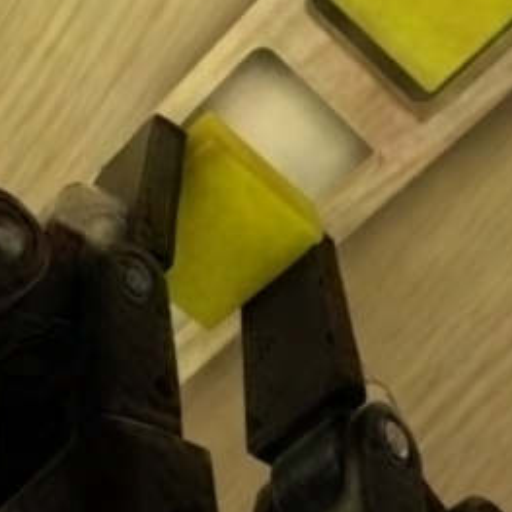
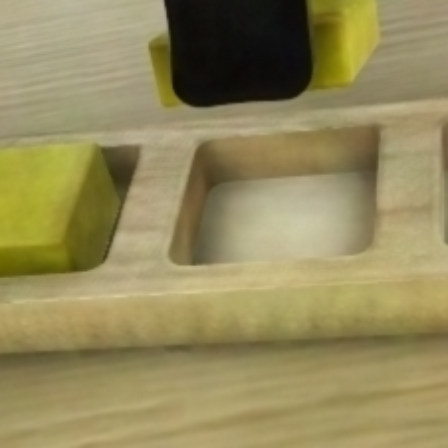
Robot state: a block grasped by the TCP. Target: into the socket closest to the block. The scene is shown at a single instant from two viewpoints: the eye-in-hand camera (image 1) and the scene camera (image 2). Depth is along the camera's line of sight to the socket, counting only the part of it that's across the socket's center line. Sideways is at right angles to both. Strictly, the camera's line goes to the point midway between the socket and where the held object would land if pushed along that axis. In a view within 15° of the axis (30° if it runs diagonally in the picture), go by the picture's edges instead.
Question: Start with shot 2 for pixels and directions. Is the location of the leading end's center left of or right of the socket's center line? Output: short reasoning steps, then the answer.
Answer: Leading end at (276, 74), socket at (277, 191)
Gap along the axis ≈ 28.7 mm
Pushed straight in, it lands at (302, 205)
Its miss has a component of 21.6 px right
Scale that way ≈ 5.21 px/mm
Offset = 21.6 / 5.21 = 4.1 mm
=> Right
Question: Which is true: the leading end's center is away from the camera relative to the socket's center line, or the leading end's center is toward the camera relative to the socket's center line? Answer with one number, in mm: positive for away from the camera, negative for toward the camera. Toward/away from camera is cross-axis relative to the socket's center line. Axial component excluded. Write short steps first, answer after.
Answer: Shot 2: leading end at (276, 74), socket at (277, 191)
Shot 1: leading end at (208, 205), socket at (267, 153)
Let g be the gap along the axis, d the offset away from shot 2's camera, and s the offset to the right in shot 2
s ≈ 4.1 mm
In shot 2 it looks 19.1 mm out along the axis: 0.79 g + 0.61 d - 0.01 s = 19.1
In shot 1 it looks -6.5 mm across the axis (right is positive): 0.99 d - 0.12 s = -6.5
Solving: g = 28.9 mm, d = -6.1 mm
=> -6.1
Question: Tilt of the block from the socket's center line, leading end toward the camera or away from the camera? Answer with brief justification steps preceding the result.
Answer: If it were straight, the block would be seen about 59° from end-on
It's seen about 78° from end-on
Its rear end leans 78 - 59 = 19° away from the camera, so its leading end points toward the camera
=> Toward
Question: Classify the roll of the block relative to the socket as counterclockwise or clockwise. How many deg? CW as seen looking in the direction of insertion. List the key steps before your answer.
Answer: Across its leading end, its midline runs from (190, 85) to (367, 63)
Matched to the socket, that would run from (188, 86) to (368, 62)
So it's rolled about 4° clockwise
=> Clockwise, 4 degrees
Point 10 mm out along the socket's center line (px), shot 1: (259, 170)
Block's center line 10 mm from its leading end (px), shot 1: (209, 238)
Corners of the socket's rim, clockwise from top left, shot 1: (262, 39), (386, 161), (272, 263), (157, 146)
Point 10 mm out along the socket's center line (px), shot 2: (268, 149)
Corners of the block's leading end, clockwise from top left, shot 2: (160, 109), (215, 63), (381, 43), (351, 88)
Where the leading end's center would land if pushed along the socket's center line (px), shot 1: (237, 153)
